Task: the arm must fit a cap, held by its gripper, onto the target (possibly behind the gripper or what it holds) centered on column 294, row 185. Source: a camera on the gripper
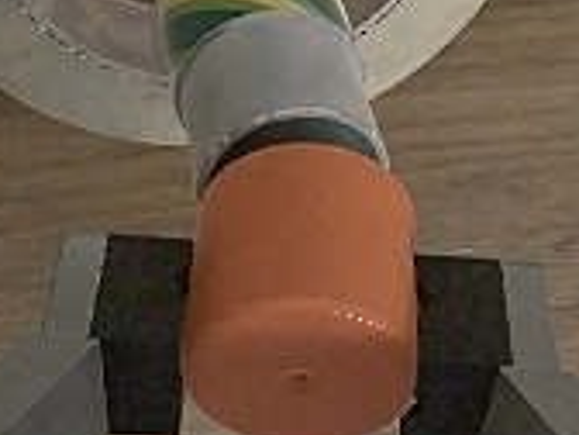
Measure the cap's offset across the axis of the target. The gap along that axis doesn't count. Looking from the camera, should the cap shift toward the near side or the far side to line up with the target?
Near side
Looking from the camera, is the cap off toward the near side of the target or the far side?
Far side
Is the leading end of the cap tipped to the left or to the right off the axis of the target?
Right
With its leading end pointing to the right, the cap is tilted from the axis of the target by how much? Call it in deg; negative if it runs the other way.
12
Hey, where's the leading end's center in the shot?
[305, 222]
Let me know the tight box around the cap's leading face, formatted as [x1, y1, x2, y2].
[199, 142, 414, 293]
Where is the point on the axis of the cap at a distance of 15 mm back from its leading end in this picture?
[302, 317]
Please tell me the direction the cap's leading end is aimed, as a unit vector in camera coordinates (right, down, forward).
[0.06, -0.71, 0.70]
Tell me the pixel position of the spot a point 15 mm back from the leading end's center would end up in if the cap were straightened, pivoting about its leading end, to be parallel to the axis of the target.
[330, 315]
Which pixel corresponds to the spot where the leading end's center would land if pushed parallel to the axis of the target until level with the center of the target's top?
[298, 193]
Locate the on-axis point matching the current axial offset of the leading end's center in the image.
[301, 214]
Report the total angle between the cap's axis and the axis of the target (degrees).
12
